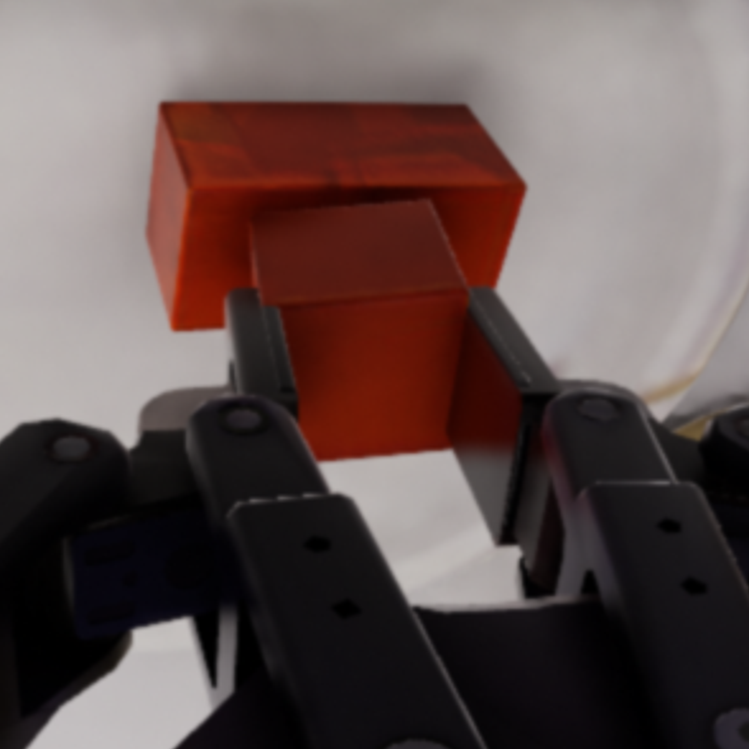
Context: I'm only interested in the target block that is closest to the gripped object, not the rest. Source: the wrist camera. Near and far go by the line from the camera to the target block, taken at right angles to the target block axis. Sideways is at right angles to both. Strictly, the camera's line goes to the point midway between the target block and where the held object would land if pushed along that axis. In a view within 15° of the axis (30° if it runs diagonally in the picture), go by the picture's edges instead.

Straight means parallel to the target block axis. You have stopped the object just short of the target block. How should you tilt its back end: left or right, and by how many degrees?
Right, 6°
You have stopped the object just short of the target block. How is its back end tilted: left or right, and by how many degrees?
Left, 6°
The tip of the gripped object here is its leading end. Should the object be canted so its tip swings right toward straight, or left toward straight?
Left
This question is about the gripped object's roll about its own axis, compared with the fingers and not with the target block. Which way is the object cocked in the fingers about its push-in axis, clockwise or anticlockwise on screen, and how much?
anticlockwise, 6°
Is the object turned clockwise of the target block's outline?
No.
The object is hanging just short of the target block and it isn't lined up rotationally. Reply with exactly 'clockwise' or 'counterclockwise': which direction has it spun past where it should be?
counterclockwise
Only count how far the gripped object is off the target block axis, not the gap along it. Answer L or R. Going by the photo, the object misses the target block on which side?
L
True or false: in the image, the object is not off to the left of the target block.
False
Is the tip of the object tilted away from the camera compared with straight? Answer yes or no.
yes
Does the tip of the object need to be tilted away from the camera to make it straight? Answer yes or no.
no
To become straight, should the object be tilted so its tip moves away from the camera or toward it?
It should be tilted so its tip moves toward the camera.
